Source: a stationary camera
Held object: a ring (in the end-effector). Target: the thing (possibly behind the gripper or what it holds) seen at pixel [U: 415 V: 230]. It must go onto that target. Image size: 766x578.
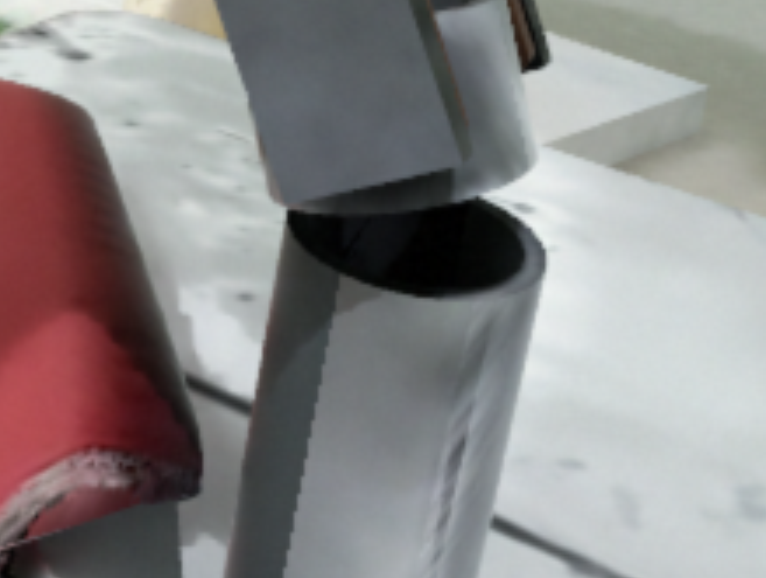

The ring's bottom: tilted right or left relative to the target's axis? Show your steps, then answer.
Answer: Bottom at (404, 179)
10 mm back along its center line: (386, 76)
If it were straight, that would be at (421, 81)
The difference has a component of 35.3 px left
At about 10.73 px/mm, that's 35.3 / 10.73 = 3.3 mm
Its upper end leans asin(3.3 / 10) = 19° that way, so its bottom points right
Final answer: right
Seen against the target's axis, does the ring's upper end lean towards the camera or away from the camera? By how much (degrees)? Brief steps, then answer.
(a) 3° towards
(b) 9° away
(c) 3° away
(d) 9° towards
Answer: If it were straight, the ring would be seen about 67° from end-on
It's seen about 76° from end-on
Its upper end leans 76 - 67 = 9° away from the camera, so its bottom points towards the camera
Final answer: b
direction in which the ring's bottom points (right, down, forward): [0.18, 0.98, 0.08]
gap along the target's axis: 4.6 mm
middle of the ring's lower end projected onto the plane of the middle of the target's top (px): (397, 223)
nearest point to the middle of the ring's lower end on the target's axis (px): (422, 186)
